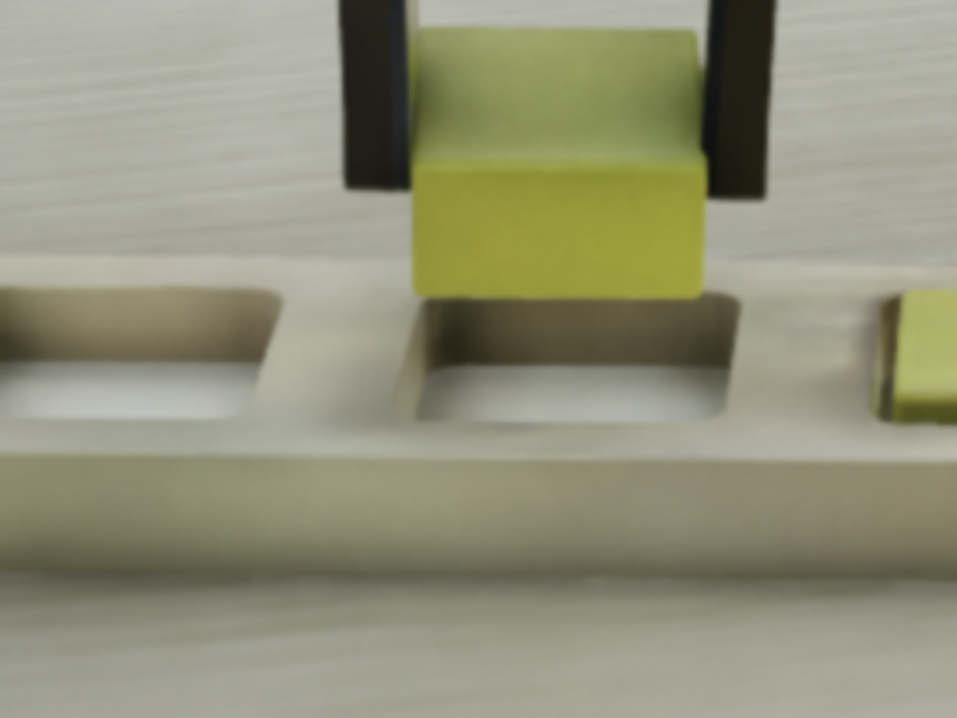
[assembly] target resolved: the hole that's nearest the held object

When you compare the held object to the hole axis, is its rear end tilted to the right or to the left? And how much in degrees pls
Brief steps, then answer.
Lower end at (555, 228)
10 mm back along its center line: (557, 147)
If it were straight, that would be at (552, 141)
The difference has a component of 4.1 px to the right
At about 9.38 px/mm, that's 4.1 / 9.38 = 0.4 mm
Its rear end leans asin(0.4 / 10) = 2° that way, so its lower end points to the left
Answer: right, 2 deg

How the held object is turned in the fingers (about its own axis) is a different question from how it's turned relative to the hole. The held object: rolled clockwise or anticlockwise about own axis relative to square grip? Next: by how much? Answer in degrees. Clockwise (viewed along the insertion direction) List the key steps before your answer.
Across its lower end, its midline runs from (412, 227) to (698, 229)
Square in the fingers, that would run from (413, 224) to (698, 232)
So it's rolled about 2° anticlockwise
Answer: anticlockwise, 2 deg

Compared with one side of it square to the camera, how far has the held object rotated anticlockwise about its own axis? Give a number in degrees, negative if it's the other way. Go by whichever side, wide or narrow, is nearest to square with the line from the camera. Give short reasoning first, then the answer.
Across its lower end, its midline runs from (412, 227) to (698, 229)
Square to the camera, that would run from (412, 225) to (698, 231)
So it's rolled about 1° anticlockwise
Answer: +1

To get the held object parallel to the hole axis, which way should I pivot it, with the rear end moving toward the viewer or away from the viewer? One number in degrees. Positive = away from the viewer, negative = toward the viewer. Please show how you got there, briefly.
Lower end at (555, 228)
10 mm back along its center line: (557, 147)
If it were straight, that would be at (552, 141)
The difference has a component of 5.2 px toward the viewer
At about 3.38 px/mm, that's 5.2 / 3.38 = 1.5 mm
Its rear end leans asin(1.5 / 10) = 9° that way, so its lower end points away from the viewer
Answer: +9

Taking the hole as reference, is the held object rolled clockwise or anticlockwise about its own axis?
anticlockwise

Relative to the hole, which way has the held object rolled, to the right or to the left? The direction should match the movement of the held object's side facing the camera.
right
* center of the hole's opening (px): (569, 353)
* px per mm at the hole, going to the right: 9.3
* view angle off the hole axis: 67 deg
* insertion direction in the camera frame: [0.02, 0.91, 0.42]
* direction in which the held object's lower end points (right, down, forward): [-0.03, 0.83, 0.55]
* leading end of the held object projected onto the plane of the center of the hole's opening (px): (559, 345)
